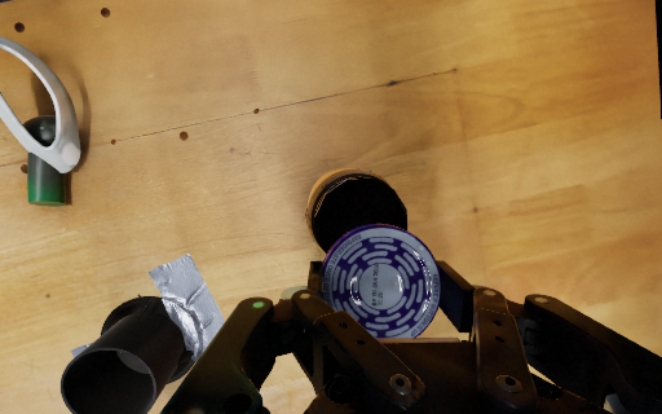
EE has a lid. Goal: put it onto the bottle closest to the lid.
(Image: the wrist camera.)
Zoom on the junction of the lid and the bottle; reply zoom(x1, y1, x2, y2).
zoom(220, 124, 510, 414)
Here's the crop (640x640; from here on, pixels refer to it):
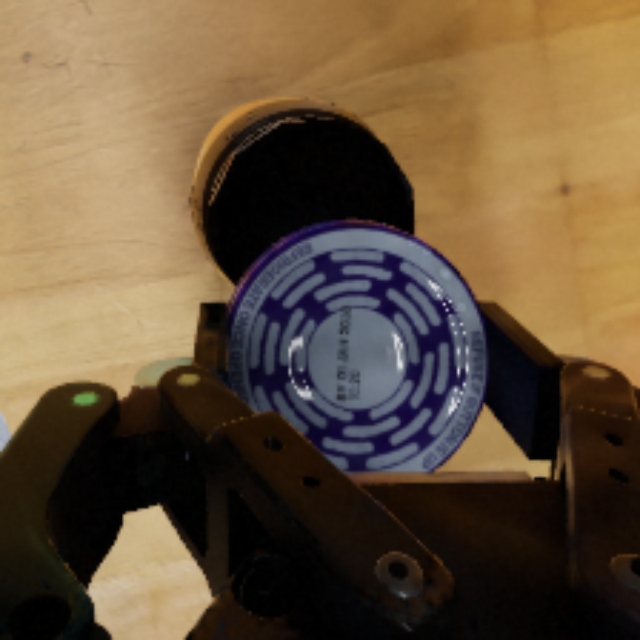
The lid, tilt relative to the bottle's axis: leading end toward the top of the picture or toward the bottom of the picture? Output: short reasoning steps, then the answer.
Leading end at (350, 351)
10 mm back along its center line: (358, 360)
If it were straight, that would be at (360, 367)
The difference has a component of 7.0 px toward the top of the picture
At about 4.02 px/mm, that's 7.0 / 4.02 = 1.7 mm
Its back end leans asin(1.7 / 10) = 10° that way, so its leading end points toward the bottom of the picture
Answer: down
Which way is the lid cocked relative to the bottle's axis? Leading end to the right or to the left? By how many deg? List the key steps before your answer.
Leading end at (350, 351)
10 mm back along its center line: (358, 360)
If it were straight, that would be at (360, 367)
The difference has a component of 1.6 px to the left
At about 4.14 px/mm, that's 1.6 / 4.14 = 0.4 mm
Its back end leans asin(0.4 / 10) = 2° that way, so its leading end points to the right
Answer: right, 2°
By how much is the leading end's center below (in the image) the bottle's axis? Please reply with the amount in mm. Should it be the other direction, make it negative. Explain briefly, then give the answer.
Leading end at (350, 351), bottle at (314, 224)
Gap along the axis ≈ 23.0 mm
Pushed straight on, it lands at (332, 319)
Its miss has a component of 96.0 px toward the bottom of the picture
Scale that way ≈ 3.38 px/mm
Offset = 96.0 / 3.38 = 28.4 mm
Answer: 28.4
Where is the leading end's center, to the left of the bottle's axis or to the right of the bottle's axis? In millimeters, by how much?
right, 5.5 mm
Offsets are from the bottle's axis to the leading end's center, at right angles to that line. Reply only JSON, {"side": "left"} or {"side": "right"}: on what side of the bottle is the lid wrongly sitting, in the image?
{"side": "right"}
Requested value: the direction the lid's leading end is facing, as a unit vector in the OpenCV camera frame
[-0.03, 0.05, 1.00]
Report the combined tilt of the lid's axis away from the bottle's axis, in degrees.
10°
